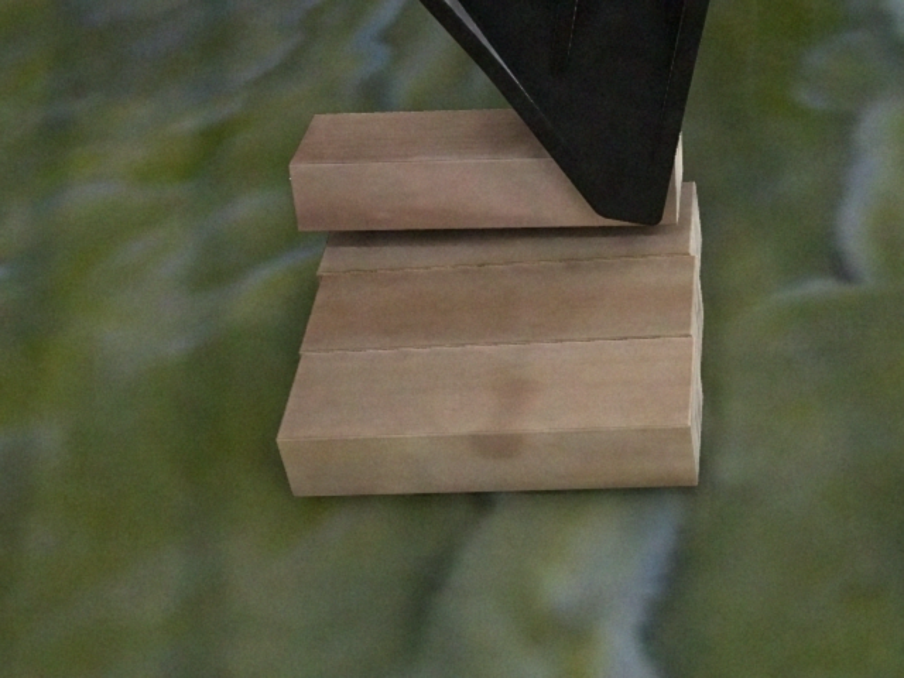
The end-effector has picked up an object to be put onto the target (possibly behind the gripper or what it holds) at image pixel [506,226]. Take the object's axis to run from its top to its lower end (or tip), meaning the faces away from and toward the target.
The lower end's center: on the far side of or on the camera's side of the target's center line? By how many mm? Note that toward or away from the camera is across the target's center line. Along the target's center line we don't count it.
2.4 mm to the far side
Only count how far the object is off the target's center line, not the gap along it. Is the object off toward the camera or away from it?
away
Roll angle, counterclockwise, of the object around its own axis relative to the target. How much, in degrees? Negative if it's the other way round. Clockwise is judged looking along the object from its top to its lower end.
1
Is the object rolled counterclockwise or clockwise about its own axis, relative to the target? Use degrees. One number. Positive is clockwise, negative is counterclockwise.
-1
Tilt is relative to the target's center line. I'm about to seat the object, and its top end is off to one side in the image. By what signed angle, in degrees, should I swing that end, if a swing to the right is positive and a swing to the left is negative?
-5°
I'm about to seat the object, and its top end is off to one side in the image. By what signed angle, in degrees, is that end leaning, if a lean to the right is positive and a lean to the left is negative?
5°
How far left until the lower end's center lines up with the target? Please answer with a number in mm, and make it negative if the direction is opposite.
-1.8
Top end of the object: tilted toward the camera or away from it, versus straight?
Away
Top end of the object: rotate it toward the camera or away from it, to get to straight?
Toward
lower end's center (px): (492, 201)
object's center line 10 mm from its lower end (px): (488, 155)
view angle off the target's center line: 54°
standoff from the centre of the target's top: 5.1 mm
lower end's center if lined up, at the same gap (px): (502, 206)
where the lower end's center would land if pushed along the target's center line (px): (496, 221)
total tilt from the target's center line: 10°
